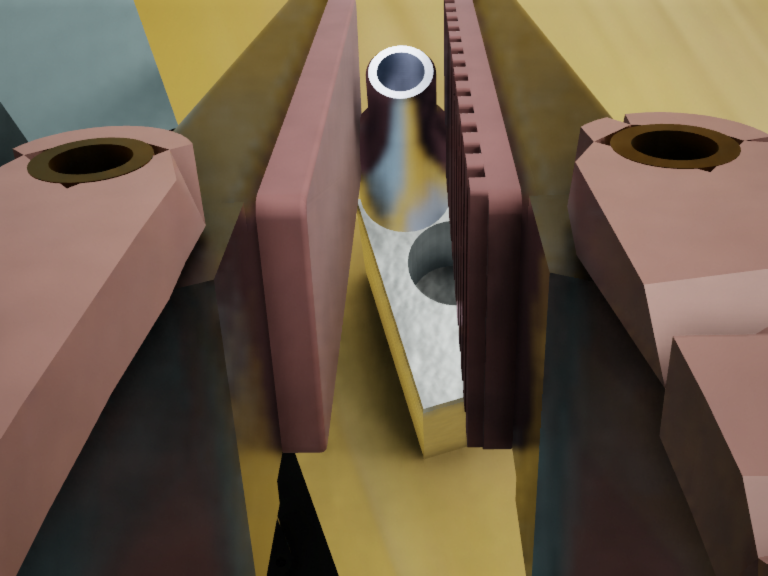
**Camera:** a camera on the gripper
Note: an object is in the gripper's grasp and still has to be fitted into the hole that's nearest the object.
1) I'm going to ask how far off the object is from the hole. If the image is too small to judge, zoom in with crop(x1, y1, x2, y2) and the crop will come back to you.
crop(180, 20, 550, 390)
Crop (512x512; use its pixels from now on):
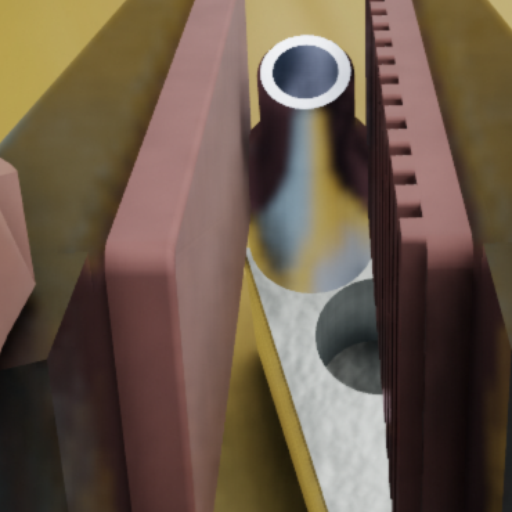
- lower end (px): (312, 239)
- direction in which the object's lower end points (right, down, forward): [0.04, 0.41, 0.91]
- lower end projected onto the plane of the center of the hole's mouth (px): (316, 325)
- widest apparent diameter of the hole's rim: 131 px
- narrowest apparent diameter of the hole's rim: 116 px
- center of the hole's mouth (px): (380, 335)

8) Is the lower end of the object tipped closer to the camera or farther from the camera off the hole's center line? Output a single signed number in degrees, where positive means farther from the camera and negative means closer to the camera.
+1
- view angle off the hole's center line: 27 degrees

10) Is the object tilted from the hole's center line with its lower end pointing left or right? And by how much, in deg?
0 degrees

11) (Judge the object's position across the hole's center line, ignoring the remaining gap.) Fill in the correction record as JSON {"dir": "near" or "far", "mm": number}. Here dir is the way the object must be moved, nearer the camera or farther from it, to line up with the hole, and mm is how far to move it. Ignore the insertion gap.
{"dir": "near", "mm": 1.2}
